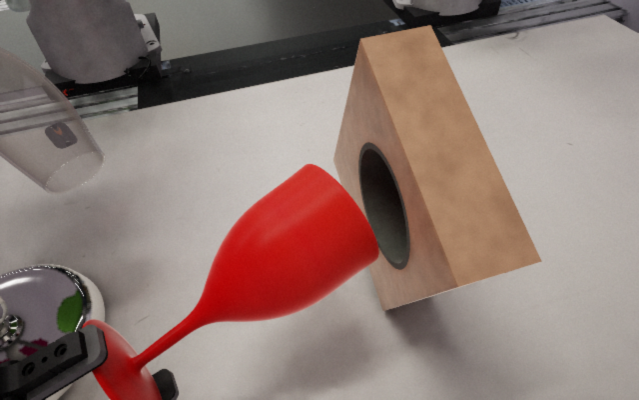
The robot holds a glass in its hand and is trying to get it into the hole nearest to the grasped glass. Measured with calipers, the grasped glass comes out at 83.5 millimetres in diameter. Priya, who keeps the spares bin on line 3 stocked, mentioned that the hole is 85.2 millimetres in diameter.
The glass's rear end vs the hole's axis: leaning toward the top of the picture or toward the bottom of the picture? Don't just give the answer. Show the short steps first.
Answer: Leading end at (338, 213)
50 mm back along its center line: (282, 255)
If it were straight, that would be at (270, 231)
The difference has a component of 26.3 px toward the bottom of the picture
At about 1.47 px/mm, that's 26.3 / 1.47 = 17.9 mm
Its rear end leans asin(17.9 / 50) = 21° that way, so its leading end points toward the top of the picture
Answer: down
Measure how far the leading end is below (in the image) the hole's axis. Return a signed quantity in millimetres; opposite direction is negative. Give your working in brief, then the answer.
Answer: Leading end at (338, 213), hole at (381, 206)
Gap along the axis ≈ 32.1 mm
Pushed straight in, it lands at (381, 202)
Its miss has a component of 3.8 px toward the top of the picture
Scale that way ≈ 1.38 px/mm
Offset = 3.8 / 1.38 = 2.8 mm
Answer: -2.8
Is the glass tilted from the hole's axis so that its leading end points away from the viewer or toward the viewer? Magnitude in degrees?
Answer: away, 7 degrees
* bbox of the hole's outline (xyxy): [360, 148, 406, 263]
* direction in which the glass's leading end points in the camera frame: [0.78, -0.56, 0.28]
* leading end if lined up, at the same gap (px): (339, 217)
